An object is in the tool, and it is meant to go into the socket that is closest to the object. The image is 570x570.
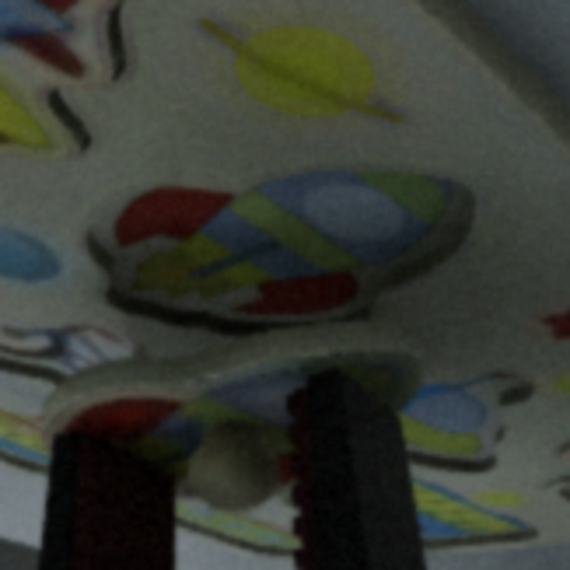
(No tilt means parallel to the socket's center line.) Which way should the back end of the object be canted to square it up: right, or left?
It should be canted left.

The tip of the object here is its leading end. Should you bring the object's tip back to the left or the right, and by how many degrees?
The right, 9°

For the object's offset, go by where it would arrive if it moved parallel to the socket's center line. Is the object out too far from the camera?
Yes

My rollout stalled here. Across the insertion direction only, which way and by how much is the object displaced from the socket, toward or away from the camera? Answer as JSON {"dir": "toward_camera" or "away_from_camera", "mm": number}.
{"dir": "away_from_camera", "mm": 12}

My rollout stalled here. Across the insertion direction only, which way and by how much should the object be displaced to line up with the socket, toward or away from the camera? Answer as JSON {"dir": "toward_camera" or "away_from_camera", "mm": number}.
{"dir": "toward_camera", "mm": 12}

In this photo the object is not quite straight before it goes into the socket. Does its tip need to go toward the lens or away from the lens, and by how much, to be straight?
Toward the lens, 6°

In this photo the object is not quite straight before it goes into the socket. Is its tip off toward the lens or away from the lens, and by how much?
Away from the lens, 6°

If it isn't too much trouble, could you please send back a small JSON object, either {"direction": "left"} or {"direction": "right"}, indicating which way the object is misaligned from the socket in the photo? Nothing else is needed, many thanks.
{"direction": "left"}

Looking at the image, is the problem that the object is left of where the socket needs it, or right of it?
It's left of it.

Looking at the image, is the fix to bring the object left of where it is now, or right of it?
The fix is to bring it right.
